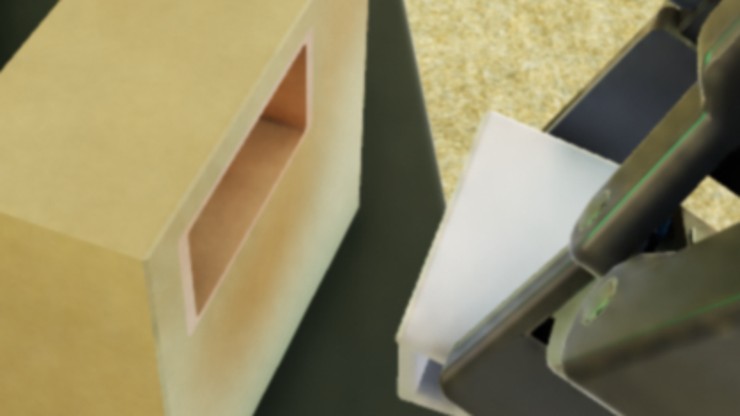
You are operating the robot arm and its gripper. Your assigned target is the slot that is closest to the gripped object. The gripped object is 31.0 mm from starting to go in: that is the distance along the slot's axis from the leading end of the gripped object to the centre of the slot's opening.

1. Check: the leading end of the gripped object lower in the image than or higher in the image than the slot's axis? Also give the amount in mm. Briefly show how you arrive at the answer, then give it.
Leading end at (439, 249), slot at (253, 176)
Gap along the axis ≈ 31.0 mm
Pushed straight in, it lands at (254, 191)
Its miss has a component of 14.3 px toward the bottom of the picture
Scale that way ≈ 6.3 px/mm
Offset = 14.3 / 6.3 = 2.3 mm
Answer: Lower, 2.3 mm
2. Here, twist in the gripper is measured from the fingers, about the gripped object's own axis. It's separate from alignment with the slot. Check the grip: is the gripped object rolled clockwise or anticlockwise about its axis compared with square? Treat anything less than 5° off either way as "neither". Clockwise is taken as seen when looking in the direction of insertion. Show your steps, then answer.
Across its leading end, its midline runs from (393, 368) to (481, 143)
Square in the fingers, that would run from (394, 351) to (478, 162)
So it's rolled about 12° anticlockwise
Answer: Anticlockwise
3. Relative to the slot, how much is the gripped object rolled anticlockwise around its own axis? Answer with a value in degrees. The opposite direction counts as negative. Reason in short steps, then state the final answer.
Across its leading end, its midline runs from (393, 368) to (481, 143)
Matched to the slot, that would run from (394, 358) to (479, 154)
So it's rolled about 7° anticlockwise
Answer: 7
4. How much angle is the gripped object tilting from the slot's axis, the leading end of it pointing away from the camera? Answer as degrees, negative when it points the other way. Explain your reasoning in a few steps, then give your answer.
If it were straight, the gripped object would be seen about 82° from end-on
It's seen about 82° from end-on
Its tail end leans 82 - 82 = 0°
Answer: 0
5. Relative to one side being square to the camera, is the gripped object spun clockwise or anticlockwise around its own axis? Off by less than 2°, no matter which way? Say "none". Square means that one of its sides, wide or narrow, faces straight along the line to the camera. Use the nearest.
Clockwise
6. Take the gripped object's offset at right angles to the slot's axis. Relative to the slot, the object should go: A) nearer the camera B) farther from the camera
A
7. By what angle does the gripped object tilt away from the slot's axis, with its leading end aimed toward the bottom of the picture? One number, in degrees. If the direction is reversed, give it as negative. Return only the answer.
1
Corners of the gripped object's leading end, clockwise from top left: (484, 105), (477, 178), (393, 398), (393, 335)
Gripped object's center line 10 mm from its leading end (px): (503, 268)
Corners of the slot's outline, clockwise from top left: (306, 41), (306, 129), (196, 319), (187, 233)
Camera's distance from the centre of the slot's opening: 20.2 cm
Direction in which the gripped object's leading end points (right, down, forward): [-0.92, -0.27, 0.28]
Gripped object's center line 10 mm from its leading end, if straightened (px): (503, 269)
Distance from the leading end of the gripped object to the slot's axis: 3.9 mm
